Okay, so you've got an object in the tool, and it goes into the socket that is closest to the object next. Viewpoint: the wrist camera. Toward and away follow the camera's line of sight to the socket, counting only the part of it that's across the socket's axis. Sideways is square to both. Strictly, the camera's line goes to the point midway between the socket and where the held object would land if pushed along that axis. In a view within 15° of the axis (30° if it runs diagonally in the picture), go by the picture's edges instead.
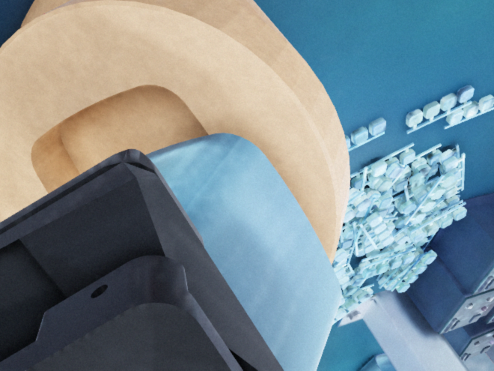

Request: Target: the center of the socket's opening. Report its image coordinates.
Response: [141, 197]

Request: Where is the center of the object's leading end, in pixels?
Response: [214, 241]

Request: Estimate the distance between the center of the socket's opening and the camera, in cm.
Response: 22.3 cm

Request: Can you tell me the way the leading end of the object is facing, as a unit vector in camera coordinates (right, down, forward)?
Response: [0.40, -0.50, 0.77]

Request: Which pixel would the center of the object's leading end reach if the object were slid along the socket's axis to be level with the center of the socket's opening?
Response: [228, 215]

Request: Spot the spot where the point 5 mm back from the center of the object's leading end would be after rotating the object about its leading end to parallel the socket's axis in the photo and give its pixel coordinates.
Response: [209, 250]

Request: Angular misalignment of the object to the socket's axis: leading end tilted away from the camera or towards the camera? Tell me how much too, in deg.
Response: 5° towards

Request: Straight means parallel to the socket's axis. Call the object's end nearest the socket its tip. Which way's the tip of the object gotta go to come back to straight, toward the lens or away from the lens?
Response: Away

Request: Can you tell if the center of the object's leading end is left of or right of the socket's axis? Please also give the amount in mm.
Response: 29.6 mm right

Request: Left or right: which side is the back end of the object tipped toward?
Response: Left

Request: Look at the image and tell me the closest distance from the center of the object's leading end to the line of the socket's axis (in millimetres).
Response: 33.2
